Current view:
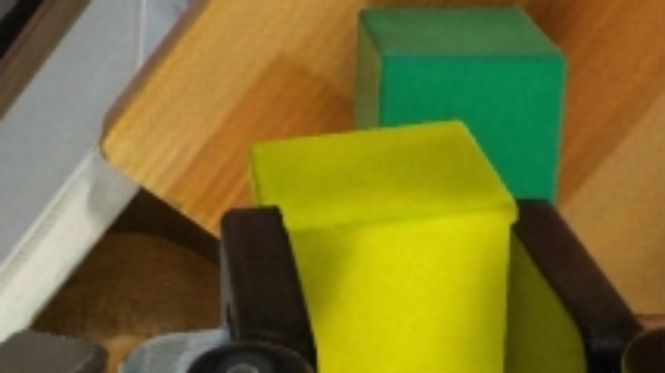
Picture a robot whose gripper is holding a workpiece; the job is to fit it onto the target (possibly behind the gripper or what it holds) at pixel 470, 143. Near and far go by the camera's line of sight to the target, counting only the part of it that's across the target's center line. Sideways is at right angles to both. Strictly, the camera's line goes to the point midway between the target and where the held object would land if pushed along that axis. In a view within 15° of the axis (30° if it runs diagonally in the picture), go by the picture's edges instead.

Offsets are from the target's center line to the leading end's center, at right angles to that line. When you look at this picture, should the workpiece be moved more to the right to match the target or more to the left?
right

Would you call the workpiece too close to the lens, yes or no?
Yes

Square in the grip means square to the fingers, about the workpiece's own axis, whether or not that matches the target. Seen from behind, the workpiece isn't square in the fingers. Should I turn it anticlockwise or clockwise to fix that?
clockwise

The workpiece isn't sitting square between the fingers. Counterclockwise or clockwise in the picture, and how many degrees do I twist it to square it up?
Clockwise, 5°

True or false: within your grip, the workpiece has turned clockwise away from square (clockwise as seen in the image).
False

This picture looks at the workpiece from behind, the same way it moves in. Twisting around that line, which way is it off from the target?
Counterclockwise.

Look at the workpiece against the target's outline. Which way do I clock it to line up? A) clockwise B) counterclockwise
A
